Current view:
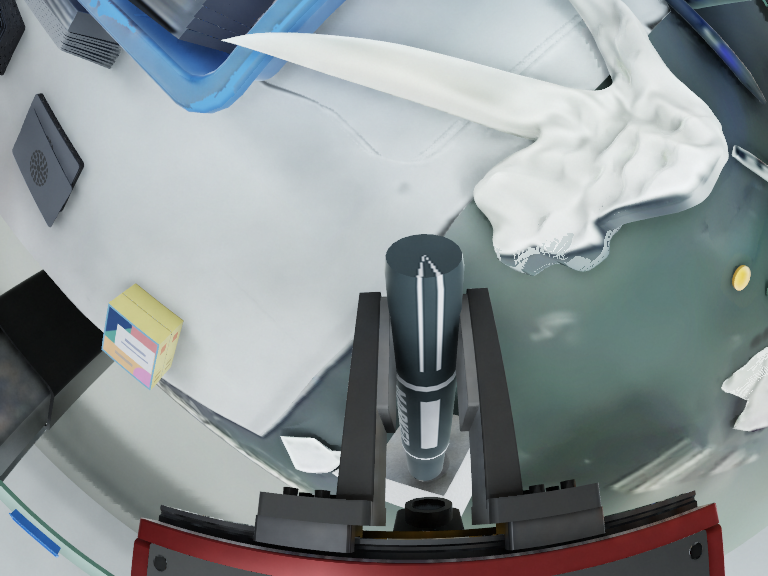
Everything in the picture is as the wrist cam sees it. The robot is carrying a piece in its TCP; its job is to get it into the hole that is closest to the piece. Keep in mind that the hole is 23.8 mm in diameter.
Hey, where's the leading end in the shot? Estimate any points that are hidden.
(425, 464)
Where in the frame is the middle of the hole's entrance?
(429, 465)
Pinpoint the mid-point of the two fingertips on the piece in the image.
(424, 317)
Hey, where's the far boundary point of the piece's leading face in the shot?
(419, 449)
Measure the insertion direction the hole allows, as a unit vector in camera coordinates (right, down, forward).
[0.33, 0.87, 0.38]
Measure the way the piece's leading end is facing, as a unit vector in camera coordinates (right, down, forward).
[0.09, 0.77, 0.64]
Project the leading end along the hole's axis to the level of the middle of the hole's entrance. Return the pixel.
(429, 473)
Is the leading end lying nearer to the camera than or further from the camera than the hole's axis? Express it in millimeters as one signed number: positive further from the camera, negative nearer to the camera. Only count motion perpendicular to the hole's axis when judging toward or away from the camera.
-5.7
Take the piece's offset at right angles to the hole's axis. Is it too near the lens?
Yes
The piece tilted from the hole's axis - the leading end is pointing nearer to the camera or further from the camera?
further
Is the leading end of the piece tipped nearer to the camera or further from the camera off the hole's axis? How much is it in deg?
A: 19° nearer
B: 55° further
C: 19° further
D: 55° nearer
C
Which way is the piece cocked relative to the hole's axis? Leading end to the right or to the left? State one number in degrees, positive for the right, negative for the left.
-9
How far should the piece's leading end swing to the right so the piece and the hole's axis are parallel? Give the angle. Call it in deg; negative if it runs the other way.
9
